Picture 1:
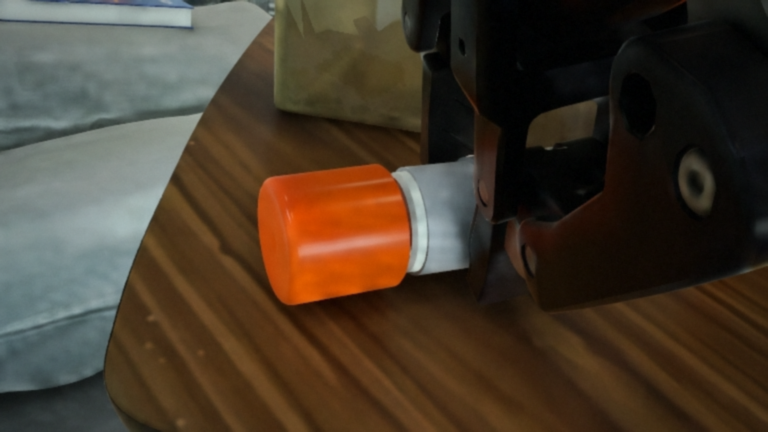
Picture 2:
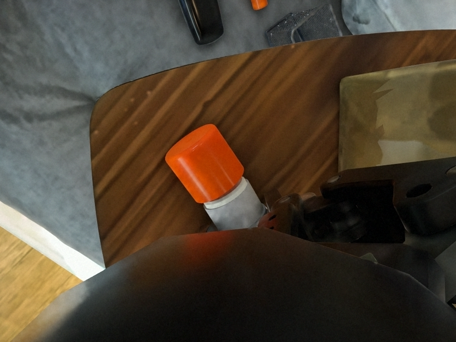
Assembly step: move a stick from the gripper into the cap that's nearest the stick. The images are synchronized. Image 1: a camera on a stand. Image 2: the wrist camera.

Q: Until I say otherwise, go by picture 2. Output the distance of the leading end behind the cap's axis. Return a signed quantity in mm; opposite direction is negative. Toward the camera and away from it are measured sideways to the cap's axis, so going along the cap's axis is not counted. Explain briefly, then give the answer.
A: Picture 2: leading end at (222, 188), cap at (219, 183)
Picture 1: leading end at (394, 223), cap at (383, 225)
Let g be the gap along the axis, d the offset away from picture 2's camera, and s the offset to the right in picture 2
s ≈ -0.1 mm
In picture 2 it looks 2.5 mm out along the axis: 0.94 g - 0.35 d = 2.5
In picture 1 it looks 0.0 mm across the axis (down is positive): 0.7 d - 0.71 s = 0.0
Solving: g = 2.6 mm, d = -0.1 mm
Final answer: -0.1
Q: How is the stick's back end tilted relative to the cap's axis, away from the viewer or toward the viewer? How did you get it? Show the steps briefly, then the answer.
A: Leading end at (222, 188)
20 mm back along its center line: (242, 221)
If it were straight, that would be at (244, 219)
The difference has a component of 0.6 px toward the viewer
At about 0.96 px/mm, that's 0.6 / 0.96 = 0.6 mm
Its back end leans asin(0.6 / 20) = 2° that way, so its leading end points away from the viewer
Final answer: Toward
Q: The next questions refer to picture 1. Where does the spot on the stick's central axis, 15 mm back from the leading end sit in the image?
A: (455, 215)
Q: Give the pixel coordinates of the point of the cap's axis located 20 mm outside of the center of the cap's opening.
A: (462, 212)
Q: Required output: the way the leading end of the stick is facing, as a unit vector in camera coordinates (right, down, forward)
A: [-0.94, 0.12, -0.32]
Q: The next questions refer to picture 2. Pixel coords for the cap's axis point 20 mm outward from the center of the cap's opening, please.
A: (242, 215)
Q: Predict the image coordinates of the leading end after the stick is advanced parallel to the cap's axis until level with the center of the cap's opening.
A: (219, 183)
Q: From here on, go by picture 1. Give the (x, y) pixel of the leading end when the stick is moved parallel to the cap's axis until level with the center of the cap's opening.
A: (383, 224)
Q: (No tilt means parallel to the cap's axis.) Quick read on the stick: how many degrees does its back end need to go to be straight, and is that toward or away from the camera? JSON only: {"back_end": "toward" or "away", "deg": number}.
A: {"back_end": "away", "deg": 4}
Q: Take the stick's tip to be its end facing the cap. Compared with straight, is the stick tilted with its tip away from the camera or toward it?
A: It's tilted with its tip away from the camera.
